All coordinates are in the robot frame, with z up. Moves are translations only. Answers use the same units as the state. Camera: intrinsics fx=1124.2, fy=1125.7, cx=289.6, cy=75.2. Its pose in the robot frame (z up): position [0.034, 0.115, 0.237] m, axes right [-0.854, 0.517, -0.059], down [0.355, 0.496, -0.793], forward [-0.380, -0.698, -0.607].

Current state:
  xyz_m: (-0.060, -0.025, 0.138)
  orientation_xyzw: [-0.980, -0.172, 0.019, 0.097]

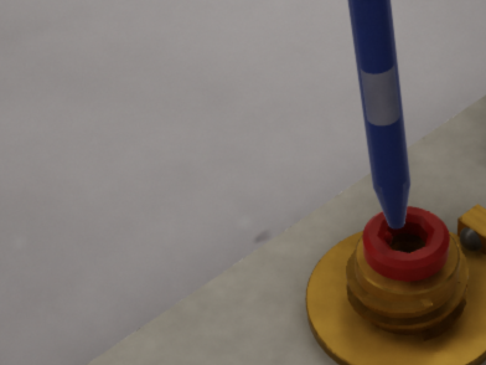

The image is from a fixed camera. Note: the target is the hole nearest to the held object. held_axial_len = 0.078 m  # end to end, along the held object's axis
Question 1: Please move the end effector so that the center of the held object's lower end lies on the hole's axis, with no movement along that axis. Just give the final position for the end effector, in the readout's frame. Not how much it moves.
(-0.061, -0.023, 0.138)
